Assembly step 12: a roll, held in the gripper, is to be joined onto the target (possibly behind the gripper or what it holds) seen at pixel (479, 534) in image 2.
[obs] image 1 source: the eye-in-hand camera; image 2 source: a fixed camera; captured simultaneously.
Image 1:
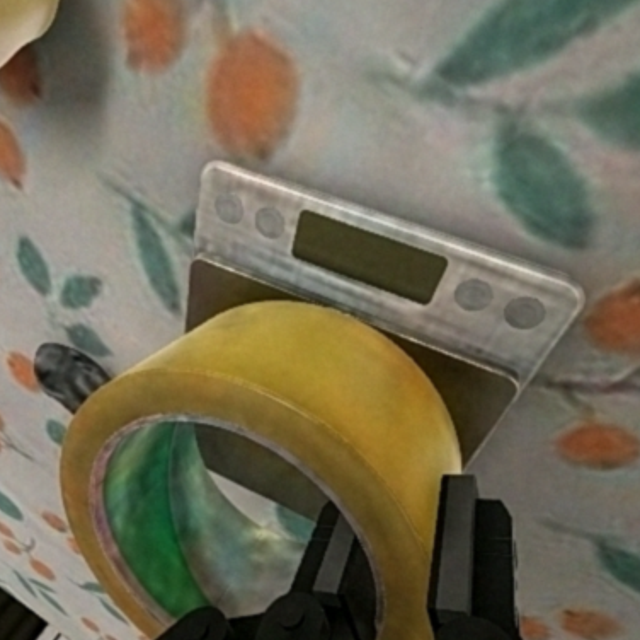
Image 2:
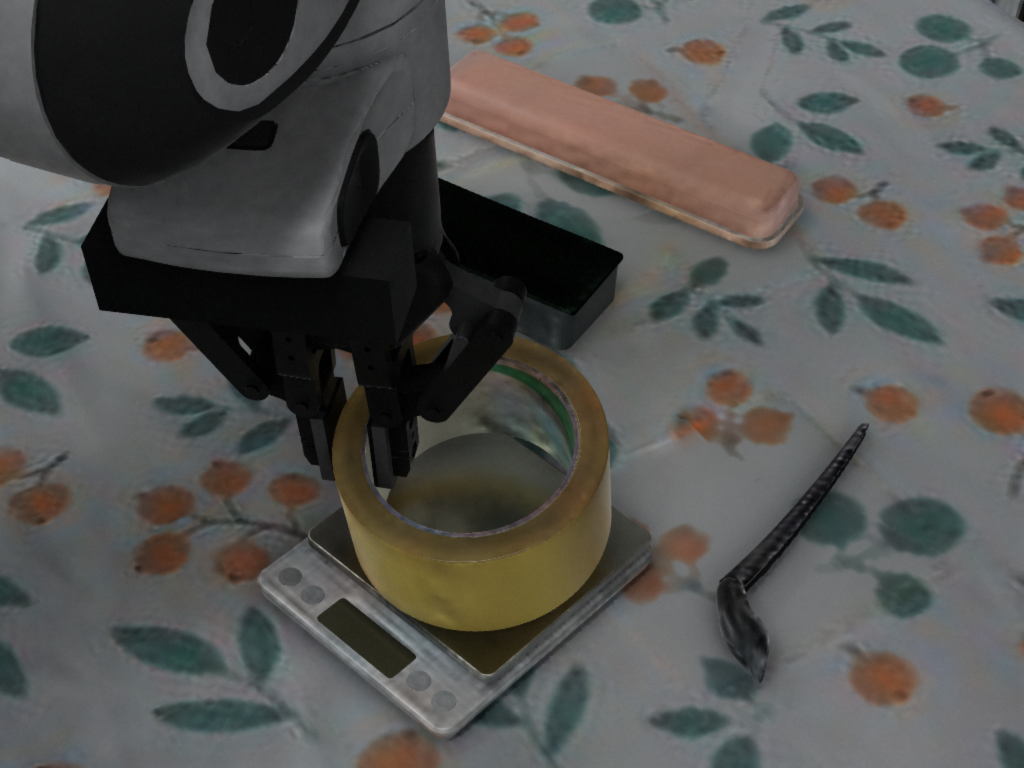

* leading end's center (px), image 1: [294, 450]
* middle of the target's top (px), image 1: [306, 427]
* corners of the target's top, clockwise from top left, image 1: [188, 250], [530, 382], [397, 564], [174, 454]
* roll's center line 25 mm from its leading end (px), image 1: [264, 495]
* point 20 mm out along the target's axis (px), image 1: [284, 468]
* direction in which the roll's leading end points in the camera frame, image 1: [0.42, -0.40, 0.81]
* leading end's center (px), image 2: [481, 515]
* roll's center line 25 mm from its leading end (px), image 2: [476, 481]
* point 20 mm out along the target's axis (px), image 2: [481, 501]
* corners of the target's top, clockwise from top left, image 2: [300, 533], [473, 408], [657, 535], [487, 681]
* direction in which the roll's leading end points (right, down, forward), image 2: [0.06, 0.58, 0.81]
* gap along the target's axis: 11 mm
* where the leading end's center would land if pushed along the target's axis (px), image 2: [480, 533]
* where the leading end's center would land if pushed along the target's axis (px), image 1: [306, 428]
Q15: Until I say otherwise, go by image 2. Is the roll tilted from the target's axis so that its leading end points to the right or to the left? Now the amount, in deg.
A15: right, 5.7°
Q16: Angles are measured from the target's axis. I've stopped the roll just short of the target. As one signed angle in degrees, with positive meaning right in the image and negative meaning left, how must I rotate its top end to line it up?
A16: 5.7°
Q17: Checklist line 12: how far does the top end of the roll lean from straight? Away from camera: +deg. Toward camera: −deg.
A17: -10.5°
